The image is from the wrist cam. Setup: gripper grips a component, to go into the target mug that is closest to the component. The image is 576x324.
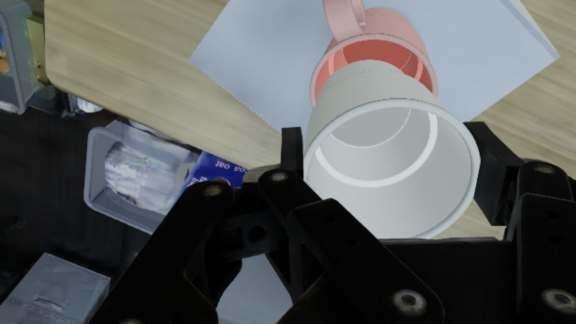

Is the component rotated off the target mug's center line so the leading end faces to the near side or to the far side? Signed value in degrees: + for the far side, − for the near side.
6.1
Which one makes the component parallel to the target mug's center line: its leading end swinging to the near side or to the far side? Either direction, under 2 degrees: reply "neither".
Near side
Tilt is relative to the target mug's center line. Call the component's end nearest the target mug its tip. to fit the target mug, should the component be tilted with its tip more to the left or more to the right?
right
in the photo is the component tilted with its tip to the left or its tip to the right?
left
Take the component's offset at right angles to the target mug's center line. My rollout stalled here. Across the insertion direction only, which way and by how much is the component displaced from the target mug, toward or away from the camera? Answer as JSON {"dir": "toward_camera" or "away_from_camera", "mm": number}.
{"dir": "away_from_camera", "mm": 1}
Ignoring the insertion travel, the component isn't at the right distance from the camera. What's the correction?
Bring it closer to the camera.
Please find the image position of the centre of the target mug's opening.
[371, 96]
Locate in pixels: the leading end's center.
[365, 106]
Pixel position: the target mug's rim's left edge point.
[314, 91]
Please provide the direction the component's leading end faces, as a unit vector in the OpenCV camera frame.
[0.03, -0.52, 0.86]
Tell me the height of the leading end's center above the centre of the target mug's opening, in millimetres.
9
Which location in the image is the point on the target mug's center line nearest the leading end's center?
[370, 105]
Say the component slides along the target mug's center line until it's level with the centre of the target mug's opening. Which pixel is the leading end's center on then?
[366, 97]
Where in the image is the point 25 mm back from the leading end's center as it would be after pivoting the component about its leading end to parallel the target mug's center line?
[361, 134]
